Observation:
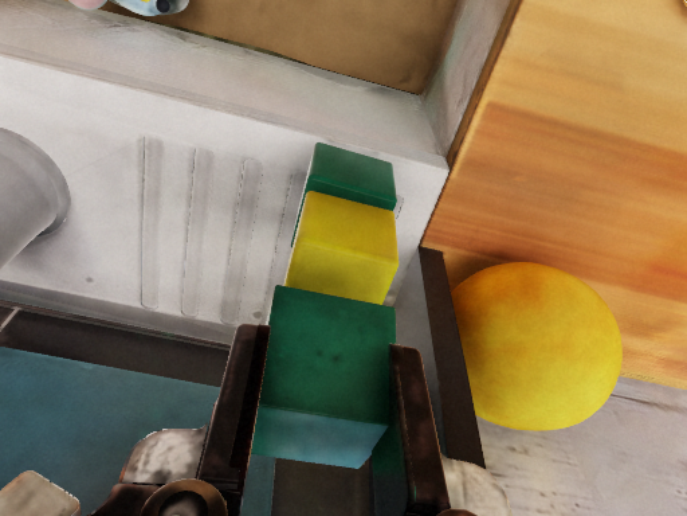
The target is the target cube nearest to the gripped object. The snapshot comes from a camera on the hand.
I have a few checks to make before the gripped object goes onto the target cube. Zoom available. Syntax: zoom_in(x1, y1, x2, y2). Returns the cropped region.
zoom_in(180, 130, 530, 480)
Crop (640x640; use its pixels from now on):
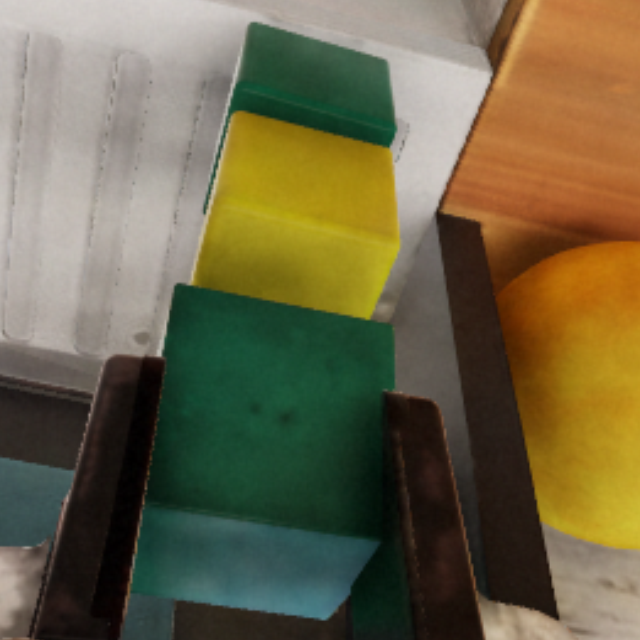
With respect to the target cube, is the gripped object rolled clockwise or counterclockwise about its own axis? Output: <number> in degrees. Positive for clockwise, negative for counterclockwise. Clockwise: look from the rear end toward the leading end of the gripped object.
0.1
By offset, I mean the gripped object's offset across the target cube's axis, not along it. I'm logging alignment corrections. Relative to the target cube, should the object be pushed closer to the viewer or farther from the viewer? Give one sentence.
It should be pushed farther from the viewer.
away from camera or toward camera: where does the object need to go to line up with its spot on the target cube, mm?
away from camera, 2.3 mm
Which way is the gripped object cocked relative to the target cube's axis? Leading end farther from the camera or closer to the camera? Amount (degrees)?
closer, 13.3°
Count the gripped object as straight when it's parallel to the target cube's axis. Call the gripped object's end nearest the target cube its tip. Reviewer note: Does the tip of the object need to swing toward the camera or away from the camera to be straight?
The tip needs to swing 13.3° away from the camera.
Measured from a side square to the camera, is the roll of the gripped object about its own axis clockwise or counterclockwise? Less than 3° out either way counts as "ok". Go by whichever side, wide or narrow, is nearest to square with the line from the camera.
clockwise
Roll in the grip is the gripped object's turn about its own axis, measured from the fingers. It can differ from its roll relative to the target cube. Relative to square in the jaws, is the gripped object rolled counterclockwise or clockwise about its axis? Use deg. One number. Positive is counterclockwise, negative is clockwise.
-3.6
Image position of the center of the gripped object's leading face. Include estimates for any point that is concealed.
(262, 360)
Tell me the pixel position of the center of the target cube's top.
(283, 298)
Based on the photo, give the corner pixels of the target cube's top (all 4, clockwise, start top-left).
(212, 202), (402, 247), (345, 381), (176, 345)
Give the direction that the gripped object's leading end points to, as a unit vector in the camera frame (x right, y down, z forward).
[0.05, -0.76, 0.65]
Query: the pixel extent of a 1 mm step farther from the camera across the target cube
4.9
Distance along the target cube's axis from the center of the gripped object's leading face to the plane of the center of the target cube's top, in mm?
16.1 mm
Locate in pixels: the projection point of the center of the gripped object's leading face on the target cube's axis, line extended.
(278, 373)
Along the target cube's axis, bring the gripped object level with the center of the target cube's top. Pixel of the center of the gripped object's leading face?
(269, 286)
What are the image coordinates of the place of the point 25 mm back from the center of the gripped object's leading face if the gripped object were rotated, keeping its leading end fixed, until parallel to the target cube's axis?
(248, 510)
